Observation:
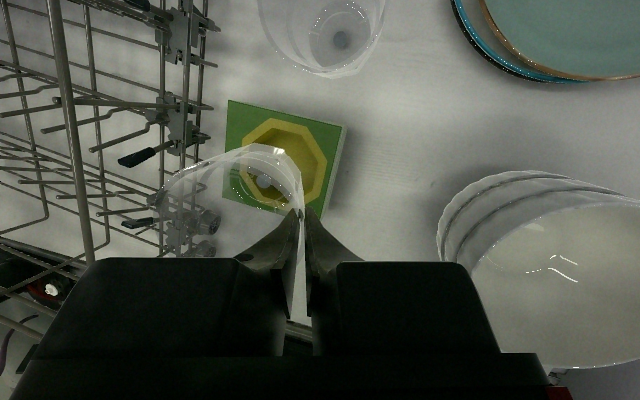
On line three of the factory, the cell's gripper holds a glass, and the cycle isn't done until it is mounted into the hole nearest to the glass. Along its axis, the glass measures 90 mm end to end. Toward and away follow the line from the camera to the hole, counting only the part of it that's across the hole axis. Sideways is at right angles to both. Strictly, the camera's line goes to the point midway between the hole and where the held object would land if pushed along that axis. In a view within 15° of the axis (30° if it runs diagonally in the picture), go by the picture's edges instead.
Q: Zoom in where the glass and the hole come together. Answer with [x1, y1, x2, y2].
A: [140, 80, 360, 300]
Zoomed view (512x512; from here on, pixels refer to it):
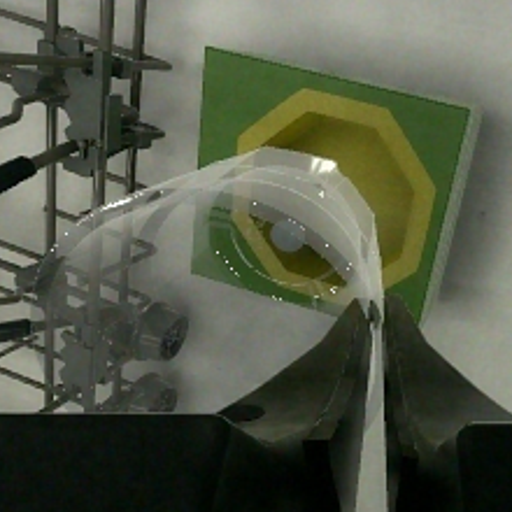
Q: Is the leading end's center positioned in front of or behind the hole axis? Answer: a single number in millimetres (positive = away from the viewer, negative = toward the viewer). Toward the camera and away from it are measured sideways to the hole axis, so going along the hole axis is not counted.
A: 11
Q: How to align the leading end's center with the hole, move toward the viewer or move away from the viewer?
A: Toward
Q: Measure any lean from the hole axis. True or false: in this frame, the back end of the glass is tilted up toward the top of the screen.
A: False
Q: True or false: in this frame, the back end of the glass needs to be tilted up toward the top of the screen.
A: True
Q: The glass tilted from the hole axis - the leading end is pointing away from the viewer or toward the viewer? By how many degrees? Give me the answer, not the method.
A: Away, 8.6°
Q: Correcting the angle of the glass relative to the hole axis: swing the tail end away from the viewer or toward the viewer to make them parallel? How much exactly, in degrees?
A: Away, 8.6°
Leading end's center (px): (291, 230)
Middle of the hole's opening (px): (328, 204)
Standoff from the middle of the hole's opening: 18 mm
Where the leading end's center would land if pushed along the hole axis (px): (310, 220)
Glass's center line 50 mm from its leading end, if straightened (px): (219, 269)
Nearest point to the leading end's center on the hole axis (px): (310, 213)
